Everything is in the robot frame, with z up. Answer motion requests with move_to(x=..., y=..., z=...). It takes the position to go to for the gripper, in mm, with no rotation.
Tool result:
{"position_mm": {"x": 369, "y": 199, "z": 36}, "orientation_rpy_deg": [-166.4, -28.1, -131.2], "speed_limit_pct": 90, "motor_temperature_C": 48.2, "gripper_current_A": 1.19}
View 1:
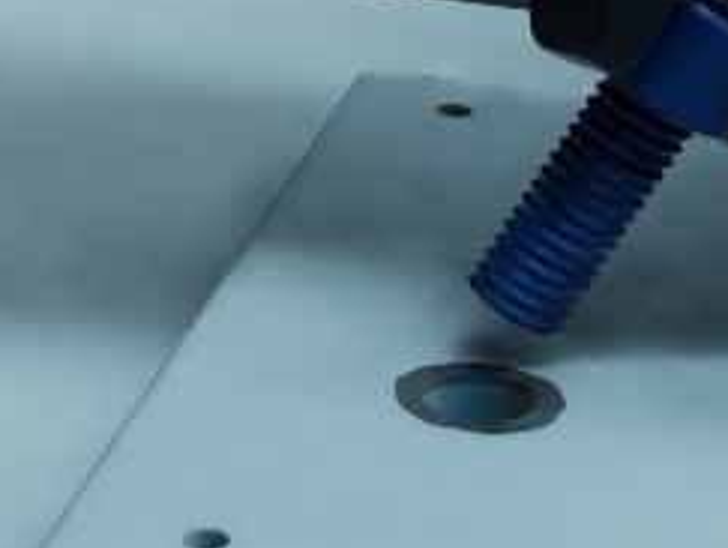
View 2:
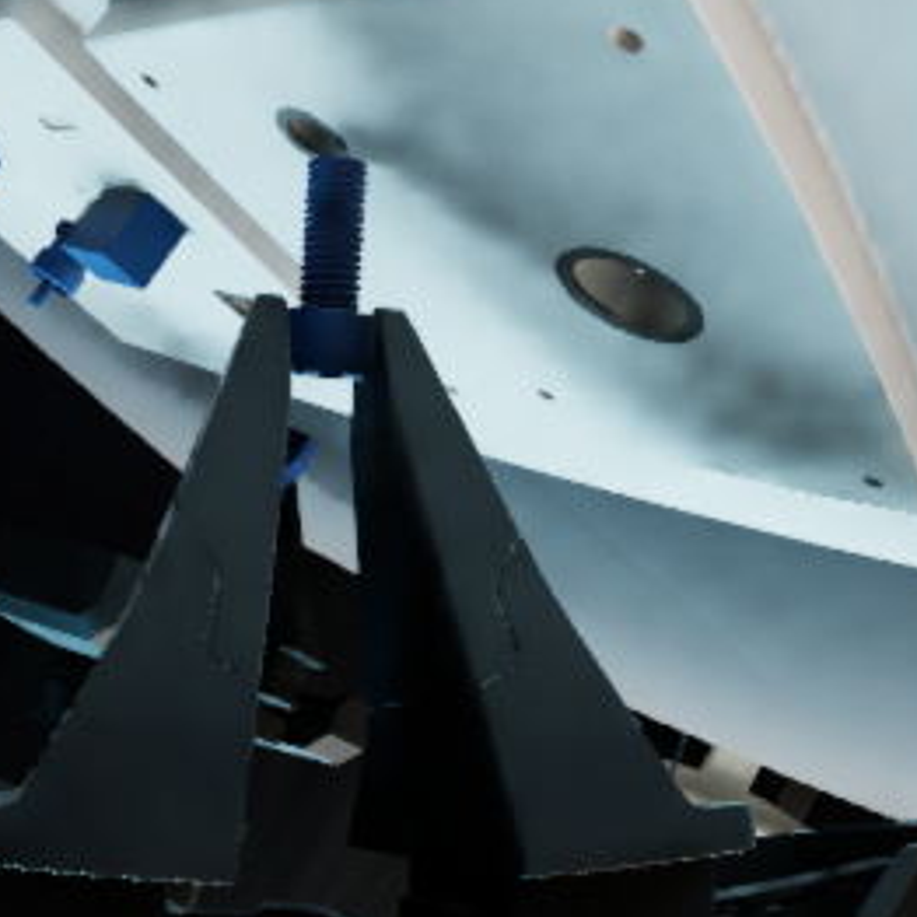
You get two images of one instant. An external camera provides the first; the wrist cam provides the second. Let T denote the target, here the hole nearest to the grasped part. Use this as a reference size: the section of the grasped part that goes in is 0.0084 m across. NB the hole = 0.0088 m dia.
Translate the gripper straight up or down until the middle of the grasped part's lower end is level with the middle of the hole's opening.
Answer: move_to(x=369, y=199, z=32)

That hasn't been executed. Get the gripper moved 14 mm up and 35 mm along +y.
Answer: move_to(x=369, y=234, z=50)
